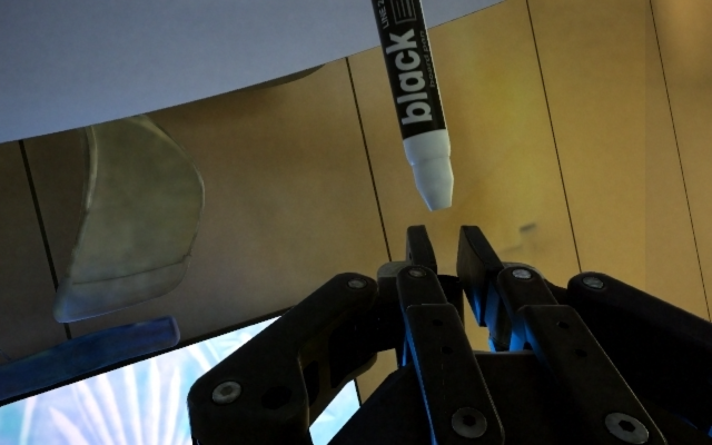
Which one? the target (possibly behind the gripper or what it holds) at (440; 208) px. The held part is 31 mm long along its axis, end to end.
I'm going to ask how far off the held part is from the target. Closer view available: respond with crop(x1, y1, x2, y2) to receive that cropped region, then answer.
crop(390, 190, 510, 310)
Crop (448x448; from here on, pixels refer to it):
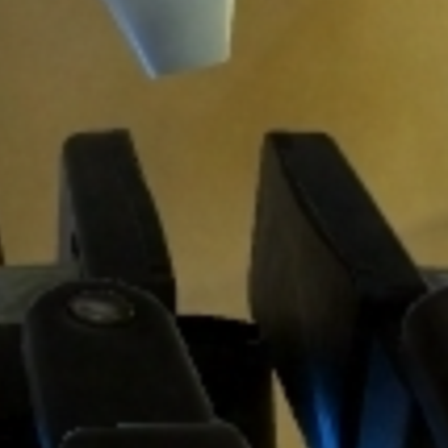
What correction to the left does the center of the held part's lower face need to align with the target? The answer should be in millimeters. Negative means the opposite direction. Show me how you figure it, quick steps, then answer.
Leading end at [194, 328], target at [188, 68]
Gap along the axis ≈ 26.4 mm
Pushed straight on, it lands at [140, 79]
Its miss has a component of 49.0 px to the left
Scale that way ≈ 9.97 px/mm
Offset = 49.0 / 9.97 = 4.9 mm
Answer: -4.9
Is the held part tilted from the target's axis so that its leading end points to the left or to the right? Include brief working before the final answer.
Leading end at [194, 328]
10 mm back along its center line: [191, 423]
If it were straight, that would be at [215, 422]
The difference has a component of 23.6 px to the left
At about 9.86 px/mm, that's 23.6 / 9.86 = 2.4 mm
Its back end leans asin(2.4 / 10) = 14° that way, so its leading end points to the right
Answer: Right
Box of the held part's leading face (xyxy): [118, 312, 272, 346]
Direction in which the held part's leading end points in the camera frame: [0.02, -1.00, -0.09]
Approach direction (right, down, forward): [-0.22, -0.98, -0.04]
